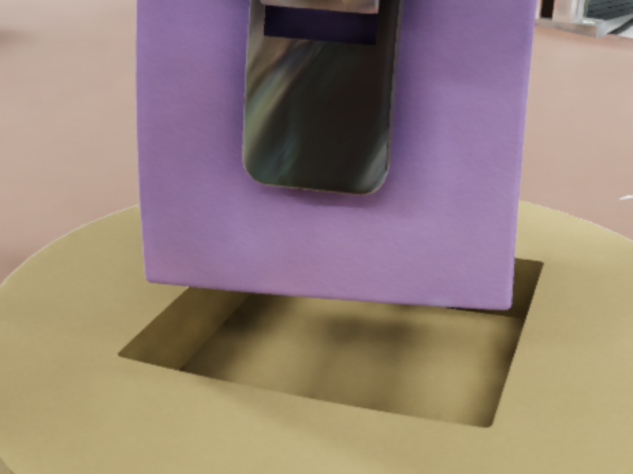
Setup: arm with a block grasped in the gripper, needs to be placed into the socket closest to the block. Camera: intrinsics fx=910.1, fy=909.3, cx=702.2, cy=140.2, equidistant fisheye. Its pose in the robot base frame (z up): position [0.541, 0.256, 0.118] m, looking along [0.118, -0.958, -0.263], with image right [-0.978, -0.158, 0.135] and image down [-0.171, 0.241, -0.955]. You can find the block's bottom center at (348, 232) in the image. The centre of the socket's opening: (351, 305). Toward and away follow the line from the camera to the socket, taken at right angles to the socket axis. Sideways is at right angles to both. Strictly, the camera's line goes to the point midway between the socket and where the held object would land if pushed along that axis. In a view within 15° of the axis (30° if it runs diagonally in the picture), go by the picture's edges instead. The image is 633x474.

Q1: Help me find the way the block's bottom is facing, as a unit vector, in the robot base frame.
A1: [-0.01, 0.02, -1.00]
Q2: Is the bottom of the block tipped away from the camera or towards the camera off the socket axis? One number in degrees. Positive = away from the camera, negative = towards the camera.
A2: -1
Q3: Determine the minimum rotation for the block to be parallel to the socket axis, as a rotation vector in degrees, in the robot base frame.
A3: [-1, 0, 0]
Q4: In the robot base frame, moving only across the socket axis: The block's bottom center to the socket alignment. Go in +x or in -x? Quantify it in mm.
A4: -x, 3 mm
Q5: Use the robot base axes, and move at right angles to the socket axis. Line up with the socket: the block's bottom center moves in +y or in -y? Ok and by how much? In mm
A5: +y, 4 mm
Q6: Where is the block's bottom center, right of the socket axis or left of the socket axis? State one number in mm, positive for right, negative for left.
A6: 0
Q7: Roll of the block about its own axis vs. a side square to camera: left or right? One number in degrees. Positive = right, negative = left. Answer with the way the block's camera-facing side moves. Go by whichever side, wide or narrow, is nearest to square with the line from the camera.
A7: -8
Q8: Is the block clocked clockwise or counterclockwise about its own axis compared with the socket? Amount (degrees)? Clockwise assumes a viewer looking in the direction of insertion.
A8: Counterclockwise, 11 deg
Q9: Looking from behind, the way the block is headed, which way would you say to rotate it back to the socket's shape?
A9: Clockwise.
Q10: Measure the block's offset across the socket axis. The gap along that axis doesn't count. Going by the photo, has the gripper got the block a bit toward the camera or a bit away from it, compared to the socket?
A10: A bit away from the camera, 5 mm.
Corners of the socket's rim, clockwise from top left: (115, 355), (262, 220), (544, 261), (491, 428)
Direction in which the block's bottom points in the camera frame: [-0.13, 0.96, 0.24]
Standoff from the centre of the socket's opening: 13 mm
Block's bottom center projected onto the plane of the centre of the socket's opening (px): (348, 294)
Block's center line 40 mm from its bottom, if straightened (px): (354, 20)
